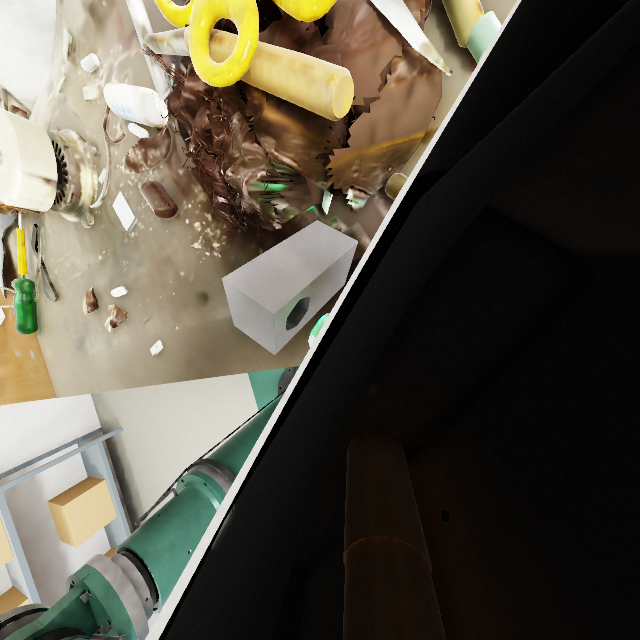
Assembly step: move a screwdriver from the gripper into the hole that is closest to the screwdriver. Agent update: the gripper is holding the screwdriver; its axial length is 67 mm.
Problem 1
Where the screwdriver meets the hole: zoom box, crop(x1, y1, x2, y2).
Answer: crop(250, 260, 350, 360)
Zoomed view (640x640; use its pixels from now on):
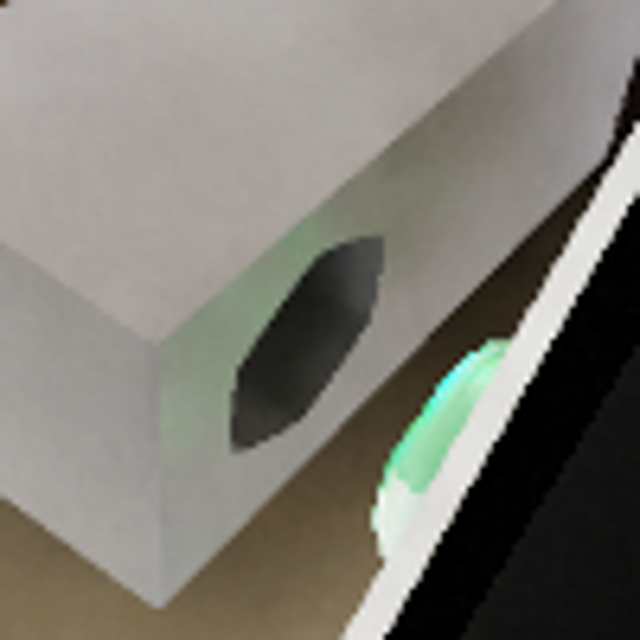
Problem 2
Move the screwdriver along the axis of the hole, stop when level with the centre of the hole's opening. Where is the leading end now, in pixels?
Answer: (309, 347)
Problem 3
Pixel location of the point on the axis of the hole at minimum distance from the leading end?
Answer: (428, 421)
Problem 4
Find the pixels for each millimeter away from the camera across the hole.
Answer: 3.6
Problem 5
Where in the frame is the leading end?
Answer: (428, 425)
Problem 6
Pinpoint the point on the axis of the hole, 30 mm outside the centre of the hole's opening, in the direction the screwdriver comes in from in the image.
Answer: (568, 512)
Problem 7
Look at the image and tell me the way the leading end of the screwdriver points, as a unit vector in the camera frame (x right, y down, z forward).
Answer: [-0.81, -0.54, 0.22]
